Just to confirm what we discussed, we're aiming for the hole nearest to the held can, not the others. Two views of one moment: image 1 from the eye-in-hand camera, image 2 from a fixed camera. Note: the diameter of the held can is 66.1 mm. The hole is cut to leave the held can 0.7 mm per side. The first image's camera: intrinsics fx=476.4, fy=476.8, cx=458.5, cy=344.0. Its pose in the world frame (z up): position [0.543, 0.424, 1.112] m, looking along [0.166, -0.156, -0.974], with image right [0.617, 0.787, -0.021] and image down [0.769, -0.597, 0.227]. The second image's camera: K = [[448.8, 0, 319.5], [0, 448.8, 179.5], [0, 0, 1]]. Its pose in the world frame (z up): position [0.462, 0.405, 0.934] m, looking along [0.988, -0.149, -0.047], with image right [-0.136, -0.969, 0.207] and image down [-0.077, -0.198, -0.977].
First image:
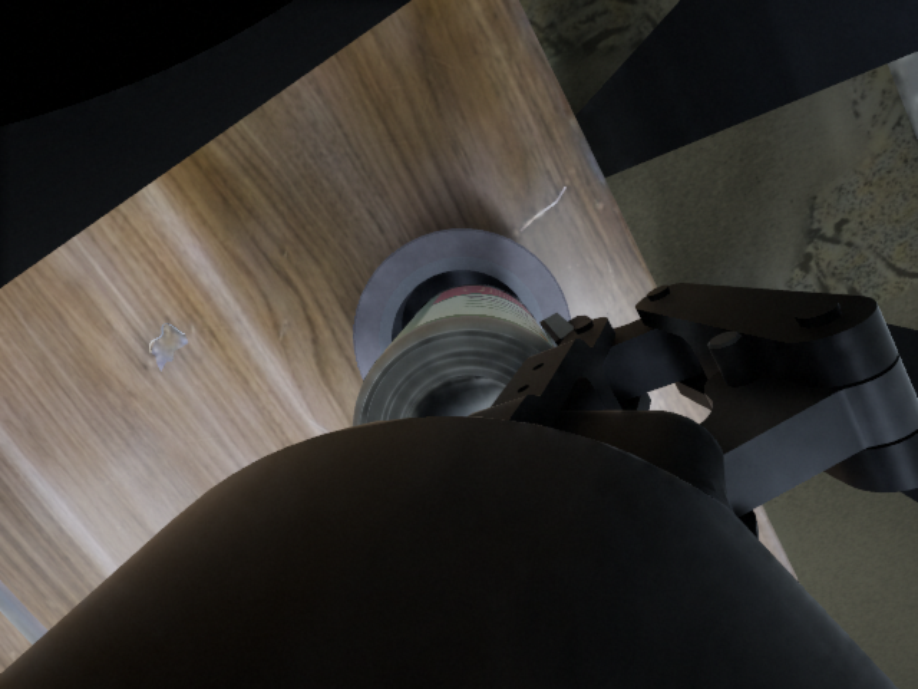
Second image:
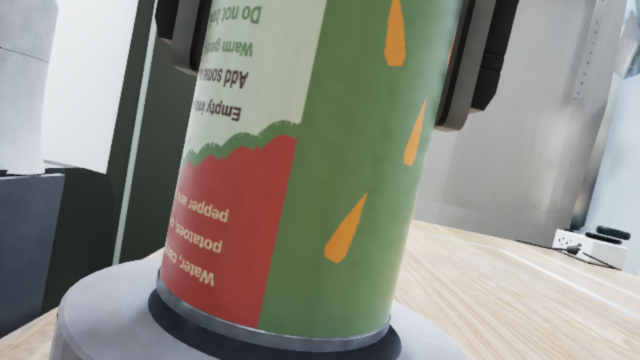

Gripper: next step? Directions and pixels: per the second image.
Shift the held can 1.8 mm to the right and 7.4 mm nearer to the camera. Then slide it straight in.
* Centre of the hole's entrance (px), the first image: [462, 341]
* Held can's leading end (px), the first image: [473, 353]
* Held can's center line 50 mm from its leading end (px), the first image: [472, 384]
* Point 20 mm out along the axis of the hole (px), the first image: [461, 351]
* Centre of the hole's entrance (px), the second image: [278, 312]
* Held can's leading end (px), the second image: [275, 294]
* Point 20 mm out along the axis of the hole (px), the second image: [293, 241]
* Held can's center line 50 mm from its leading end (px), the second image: [312, 124]
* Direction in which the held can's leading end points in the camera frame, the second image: [-0.21, 0.97, 0.07]
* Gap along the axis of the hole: 2.2 mm
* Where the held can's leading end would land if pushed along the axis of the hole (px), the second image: [274, 302]
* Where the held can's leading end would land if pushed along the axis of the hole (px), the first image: [473, 352]
